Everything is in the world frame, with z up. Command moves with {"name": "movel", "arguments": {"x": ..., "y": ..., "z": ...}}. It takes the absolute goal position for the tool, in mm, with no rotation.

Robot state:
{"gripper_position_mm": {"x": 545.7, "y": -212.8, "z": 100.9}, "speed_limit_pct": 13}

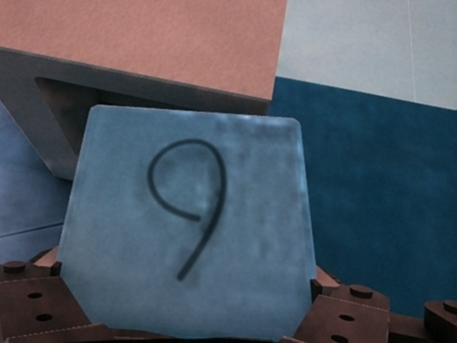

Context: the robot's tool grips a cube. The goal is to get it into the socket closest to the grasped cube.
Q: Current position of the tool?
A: {"x": 545.7, "y": -212.8, "z": 100.9}
